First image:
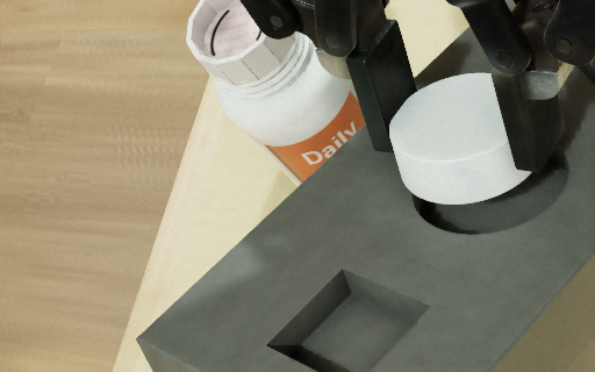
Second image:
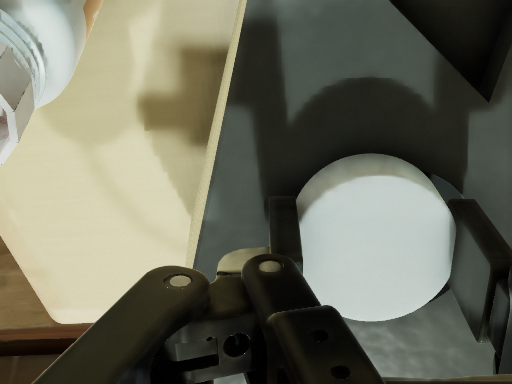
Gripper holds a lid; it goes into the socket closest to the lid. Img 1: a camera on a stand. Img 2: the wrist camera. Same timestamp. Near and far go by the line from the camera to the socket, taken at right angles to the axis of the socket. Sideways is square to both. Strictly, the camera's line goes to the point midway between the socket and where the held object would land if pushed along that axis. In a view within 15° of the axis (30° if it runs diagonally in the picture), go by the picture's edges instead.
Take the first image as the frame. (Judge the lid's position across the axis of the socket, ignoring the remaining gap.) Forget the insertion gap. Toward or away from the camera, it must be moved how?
Toward the camera

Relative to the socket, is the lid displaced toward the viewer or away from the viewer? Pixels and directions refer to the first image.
Away from the viewer

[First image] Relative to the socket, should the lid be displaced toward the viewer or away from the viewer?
Toward the viewer

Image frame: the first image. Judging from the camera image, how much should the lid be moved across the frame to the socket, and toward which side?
3.6 mm toward the right

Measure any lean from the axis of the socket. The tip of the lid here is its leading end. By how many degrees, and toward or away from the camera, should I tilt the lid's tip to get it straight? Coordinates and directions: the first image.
1.6 degrees, away from the camera.

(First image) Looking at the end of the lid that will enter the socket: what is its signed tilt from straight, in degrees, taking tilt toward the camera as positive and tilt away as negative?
1.6°

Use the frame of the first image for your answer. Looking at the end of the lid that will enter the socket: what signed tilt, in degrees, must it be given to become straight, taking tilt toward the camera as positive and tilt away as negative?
-1.6°
